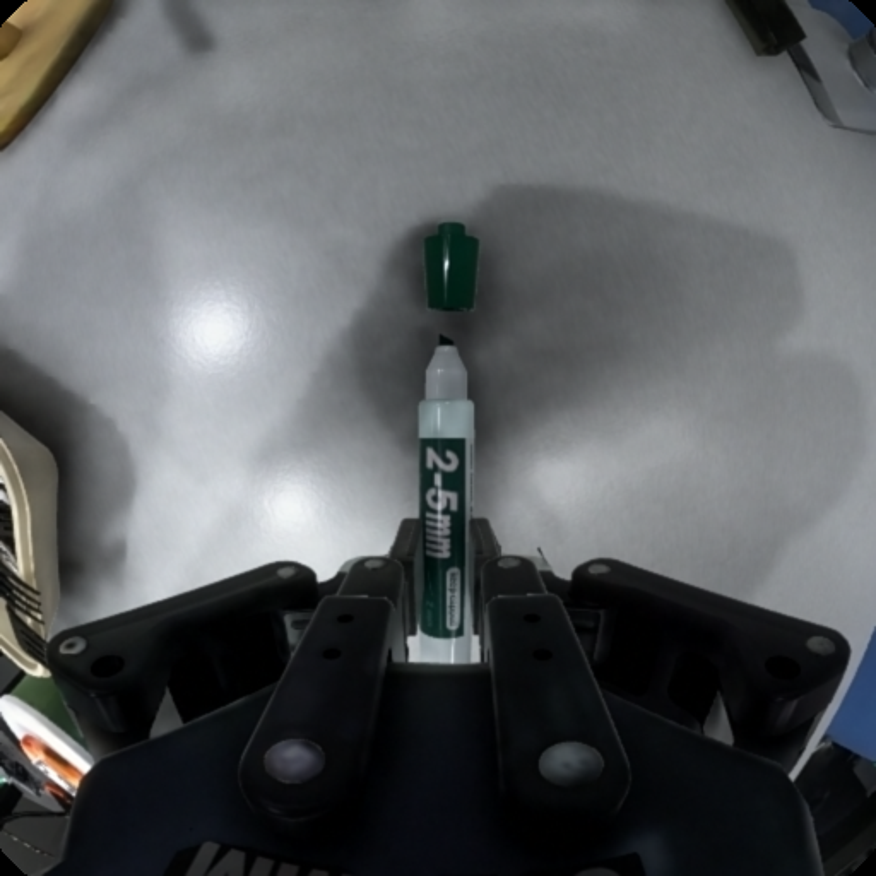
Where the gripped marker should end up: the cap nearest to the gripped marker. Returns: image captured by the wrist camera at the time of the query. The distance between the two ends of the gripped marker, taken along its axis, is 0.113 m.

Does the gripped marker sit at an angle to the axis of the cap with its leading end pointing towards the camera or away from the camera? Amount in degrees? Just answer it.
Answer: 14 degrees away

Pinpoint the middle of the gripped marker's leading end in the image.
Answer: [443, 333]

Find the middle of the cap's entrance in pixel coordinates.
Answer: [450, 309]

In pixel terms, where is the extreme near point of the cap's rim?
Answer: [451, 308]

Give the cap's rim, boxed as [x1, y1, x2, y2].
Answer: [430, 308, 471, 310]

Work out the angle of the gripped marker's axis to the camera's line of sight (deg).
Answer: 76

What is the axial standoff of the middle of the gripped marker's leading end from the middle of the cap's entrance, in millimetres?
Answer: 7.9

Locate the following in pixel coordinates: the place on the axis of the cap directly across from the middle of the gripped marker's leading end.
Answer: [450, 333]

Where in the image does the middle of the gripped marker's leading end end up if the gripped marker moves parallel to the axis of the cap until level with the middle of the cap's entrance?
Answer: [443, 309]
